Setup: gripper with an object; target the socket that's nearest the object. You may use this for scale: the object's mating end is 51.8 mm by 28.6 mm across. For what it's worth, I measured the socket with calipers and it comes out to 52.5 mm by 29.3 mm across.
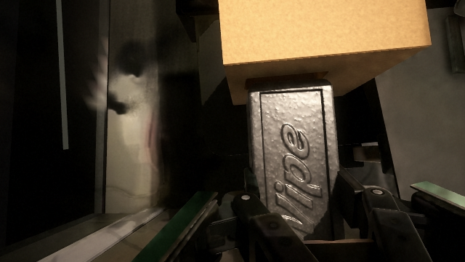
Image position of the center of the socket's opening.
[283, 81]
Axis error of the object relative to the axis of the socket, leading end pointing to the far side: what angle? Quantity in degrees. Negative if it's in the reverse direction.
1
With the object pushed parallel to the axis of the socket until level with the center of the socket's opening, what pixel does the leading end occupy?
[284, 79]
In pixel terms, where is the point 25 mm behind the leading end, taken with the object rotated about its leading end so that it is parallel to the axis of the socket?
[289, 122]
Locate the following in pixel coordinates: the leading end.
[285, 84]
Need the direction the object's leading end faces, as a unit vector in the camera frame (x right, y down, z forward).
[-0.05, -0.99, 0.10]
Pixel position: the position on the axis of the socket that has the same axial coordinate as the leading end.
[284, 86]
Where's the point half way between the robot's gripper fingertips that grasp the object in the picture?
[290, 177]
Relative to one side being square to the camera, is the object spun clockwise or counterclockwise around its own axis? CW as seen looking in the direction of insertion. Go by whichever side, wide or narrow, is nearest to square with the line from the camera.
Clockwise
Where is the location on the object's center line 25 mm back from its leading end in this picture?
[288, 122]
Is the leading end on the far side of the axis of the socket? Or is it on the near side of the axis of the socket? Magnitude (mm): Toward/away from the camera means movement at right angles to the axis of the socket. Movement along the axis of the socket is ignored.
Unclear from this view: probably between 11 mm to the near side and 1 mm to the far side. A closer look or another angle would help.
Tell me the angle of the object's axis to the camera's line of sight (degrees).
75
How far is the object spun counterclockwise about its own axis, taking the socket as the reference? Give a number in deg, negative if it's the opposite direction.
0
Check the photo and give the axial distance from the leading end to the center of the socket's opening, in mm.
3
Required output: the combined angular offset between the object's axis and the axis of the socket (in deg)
2
